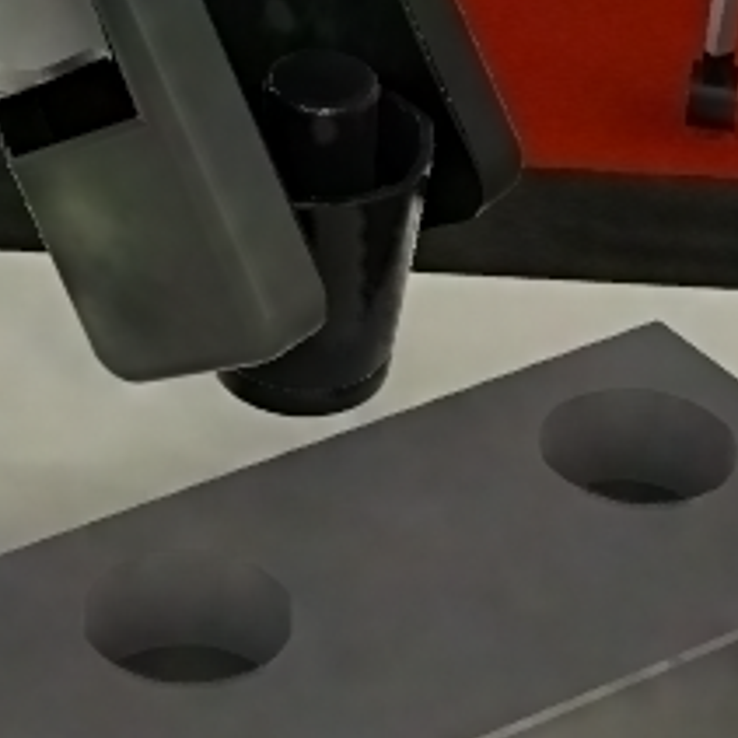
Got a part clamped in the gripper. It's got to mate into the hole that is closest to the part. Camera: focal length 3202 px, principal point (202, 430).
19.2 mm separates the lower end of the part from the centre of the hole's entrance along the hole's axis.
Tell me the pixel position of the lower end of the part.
(299, 362)

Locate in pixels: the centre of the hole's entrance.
(187, 614)

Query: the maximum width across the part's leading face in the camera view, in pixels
182 px

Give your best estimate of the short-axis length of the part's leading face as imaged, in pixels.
114 px

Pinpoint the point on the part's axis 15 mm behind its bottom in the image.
(311, 215)

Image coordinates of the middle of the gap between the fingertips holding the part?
(316, 280)

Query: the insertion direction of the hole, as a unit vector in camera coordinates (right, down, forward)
[-0.01, 0.82, 0.58]

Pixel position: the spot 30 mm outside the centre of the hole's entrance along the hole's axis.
(192, 312)

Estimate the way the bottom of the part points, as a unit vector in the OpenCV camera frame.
[-0.04, 0.76, 0.64]

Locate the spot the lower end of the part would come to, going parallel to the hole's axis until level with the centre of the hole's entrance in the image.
(292, 547)

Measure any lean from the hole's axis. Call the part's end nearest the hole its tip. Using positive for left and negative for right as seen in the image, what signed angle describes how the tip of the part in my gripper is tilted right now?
2°

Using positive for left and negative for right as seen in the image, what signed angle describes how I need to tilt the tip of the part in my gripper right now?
-2°

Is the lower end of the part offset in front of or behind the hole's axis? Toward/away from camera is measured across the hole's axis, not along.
Behind

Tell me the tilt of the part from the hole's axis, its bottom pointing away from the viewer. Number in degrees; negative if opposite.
5

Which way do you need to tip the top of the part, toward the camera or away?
away
